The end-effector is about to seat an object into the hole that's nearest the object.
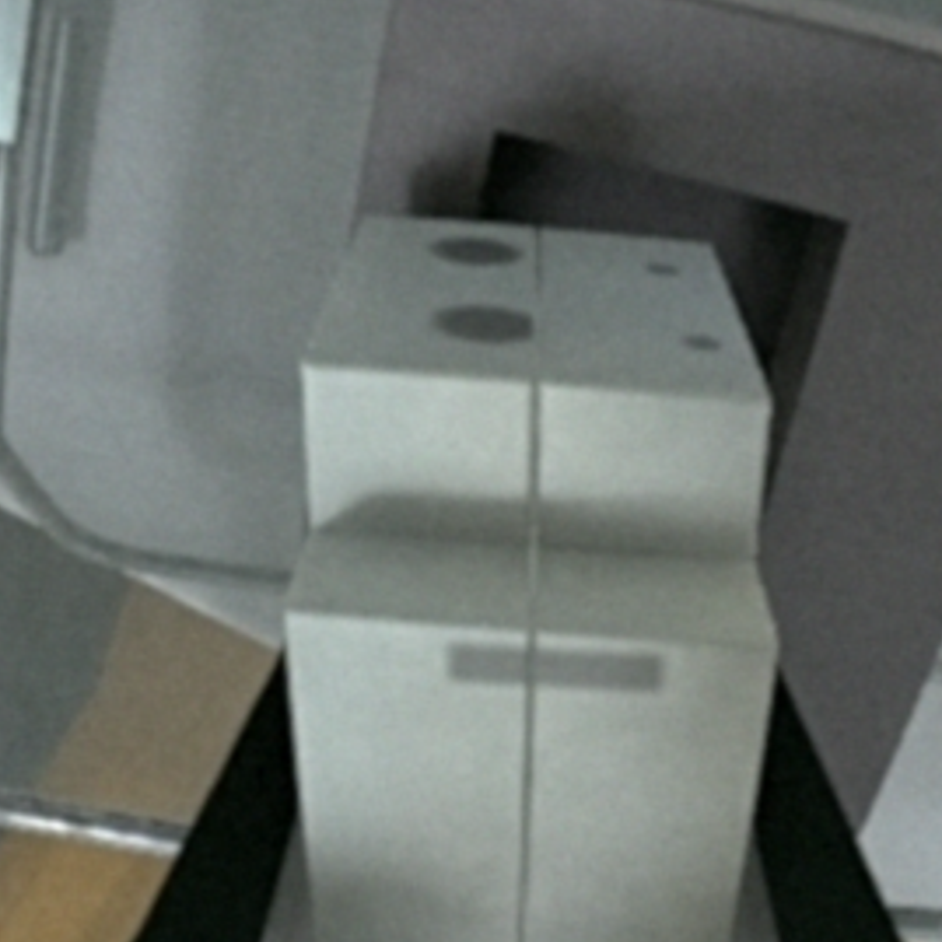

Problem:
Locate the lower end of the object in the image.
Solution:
[529, 530]

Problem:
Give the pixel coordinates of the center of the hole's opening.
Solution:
[598, 497]

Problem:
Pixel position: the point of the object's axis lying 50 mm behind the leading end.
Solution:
[523, 890]

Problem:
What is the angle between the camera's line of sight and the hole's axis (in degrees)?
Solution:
28.8°

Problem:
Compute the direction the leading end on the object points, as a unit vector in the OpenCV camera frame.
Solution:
[0.03, -0.50, 0.87]

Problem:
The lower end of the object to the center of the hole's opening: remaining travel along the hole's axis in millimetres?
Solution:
6.7 mm

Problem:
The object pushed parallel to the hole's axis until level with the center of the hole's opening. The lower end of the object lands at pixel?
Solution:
[525, 500]

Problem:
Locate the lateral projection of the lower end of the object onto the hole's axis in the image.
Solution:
[605, 527]

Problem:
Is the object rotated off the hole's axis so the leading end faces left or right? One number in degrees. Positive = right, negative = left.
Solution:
5.0

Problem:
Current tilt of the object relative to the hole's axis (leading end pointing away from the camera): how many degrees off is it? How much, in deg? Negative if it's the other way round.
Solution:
-2.8

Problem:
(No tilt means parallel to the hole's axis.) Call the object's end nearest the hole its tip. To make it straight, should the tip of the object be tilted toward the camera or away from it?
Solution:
The tip should be tilted 2.8° away from the camera.

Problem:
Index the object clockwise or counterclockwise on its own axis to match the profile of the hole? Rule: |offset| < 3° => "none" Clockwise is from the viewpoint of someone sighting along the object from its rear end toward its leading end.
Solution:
Clockwise

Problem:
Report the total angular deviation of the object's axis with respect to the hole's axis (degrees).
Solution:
5.8°
